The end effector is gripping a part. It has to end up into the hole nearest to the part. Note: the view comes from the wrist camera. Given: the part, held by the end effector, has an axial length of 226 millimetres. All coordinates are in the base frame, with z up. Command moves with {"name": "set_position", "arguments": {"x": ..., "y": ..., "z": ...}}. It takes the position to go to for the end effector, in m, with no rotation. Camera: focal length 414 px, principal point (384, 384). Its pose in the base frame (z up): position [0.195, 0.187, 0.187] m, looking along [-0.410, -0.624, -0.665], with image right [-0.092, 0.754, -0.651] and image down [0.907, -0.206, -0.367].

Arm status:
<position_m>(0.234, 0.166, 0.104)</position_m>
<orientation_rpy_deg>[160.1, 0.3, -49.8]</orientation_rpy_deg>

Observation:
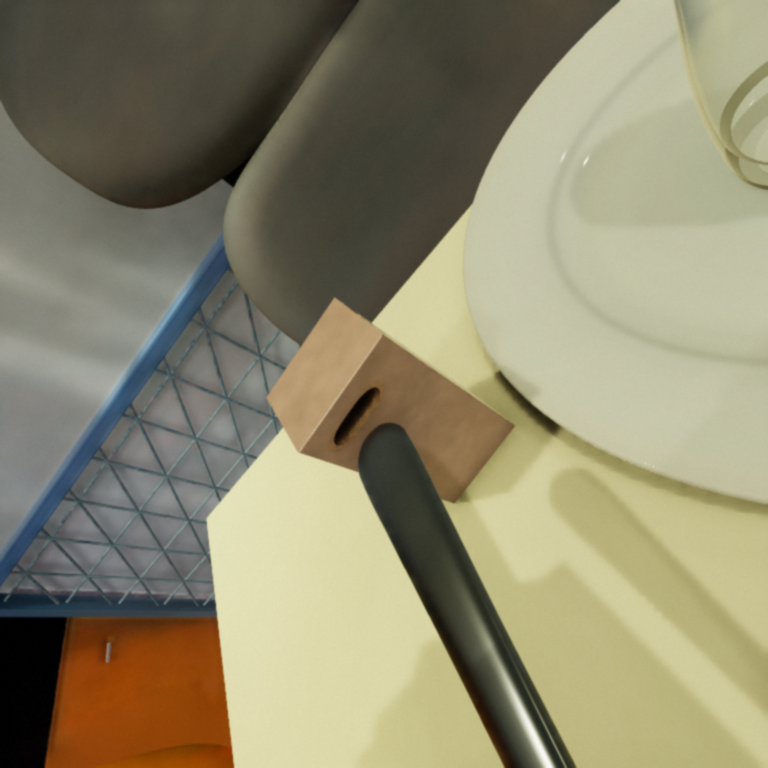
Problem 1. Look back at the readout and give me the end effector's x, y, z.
(0.234, 0.166, 0.104)
